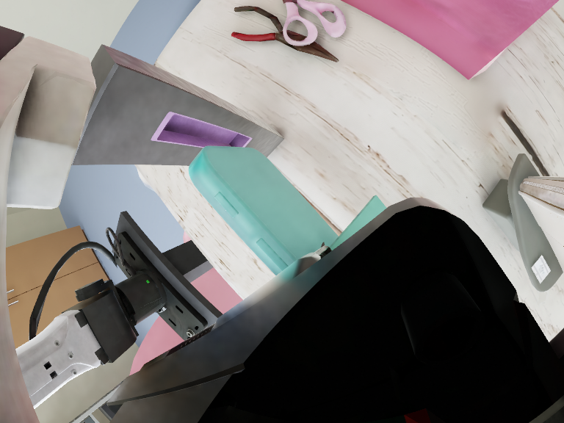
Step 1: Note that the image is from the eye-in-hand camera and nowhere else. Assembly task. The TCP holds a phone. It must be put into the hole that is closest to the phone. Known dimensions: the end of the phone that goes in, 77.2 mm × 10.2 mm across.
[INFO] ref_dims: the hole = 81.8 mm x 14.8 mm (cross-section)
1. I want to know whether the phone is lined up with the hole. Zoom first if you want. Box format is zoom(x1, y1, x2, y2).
zoom(40, 40, 320, 320)
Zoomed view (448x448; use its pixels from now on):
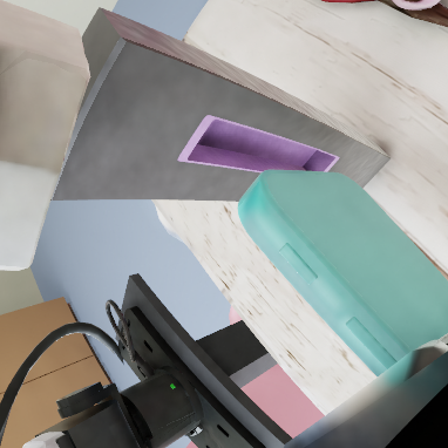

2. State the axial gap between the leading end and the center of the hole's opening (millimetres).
19.5

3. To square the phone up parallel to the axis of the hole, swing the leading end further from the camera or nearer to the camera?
further

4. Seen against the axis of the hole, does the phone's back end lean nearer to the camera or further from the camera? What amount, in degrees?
7.3° further

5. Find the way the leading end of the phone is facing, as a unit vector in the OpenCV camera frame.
[-0.68, -0.74, -0.03]

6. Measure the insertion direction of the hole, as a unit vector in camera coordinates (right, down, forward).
[-0.67, -0.73, 0.10]

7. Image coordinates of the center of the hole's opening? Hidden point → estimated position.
(277, 156)

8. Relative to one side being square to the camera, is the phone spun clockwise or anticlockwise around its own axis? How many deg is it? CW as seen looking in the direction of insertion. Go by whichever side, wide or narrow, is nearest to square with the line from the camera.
17.9° anticlockwise

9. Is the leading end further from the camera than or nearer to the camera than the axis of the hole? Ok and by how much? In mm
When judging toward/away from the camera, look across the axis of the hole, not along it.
13.0 mm nearer

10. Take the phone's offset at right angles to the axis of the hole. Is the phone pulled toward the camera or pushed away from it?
pulled

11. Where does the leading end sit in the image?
(300, 181)

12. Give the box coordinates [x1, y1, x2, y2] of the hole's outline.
[186, 117, 336, 180]

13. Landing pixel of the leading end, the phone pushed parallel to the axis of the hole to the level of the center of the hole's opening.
(265, 142)
